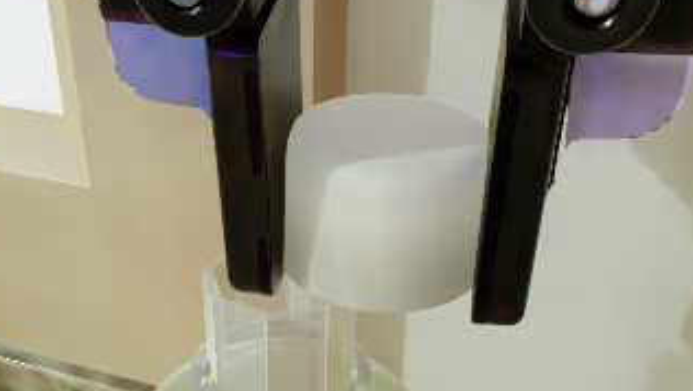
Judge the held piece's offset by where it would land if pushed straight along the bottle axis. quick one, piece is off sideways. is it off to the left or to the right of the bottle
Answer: to the right
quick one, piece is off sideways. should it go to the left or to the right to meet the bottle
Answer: to the left
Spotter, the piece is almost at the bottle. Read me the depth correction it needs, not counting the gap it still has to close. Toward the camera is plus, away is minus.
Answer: -2 mm
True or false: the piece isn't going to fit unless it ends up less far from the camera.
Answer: False
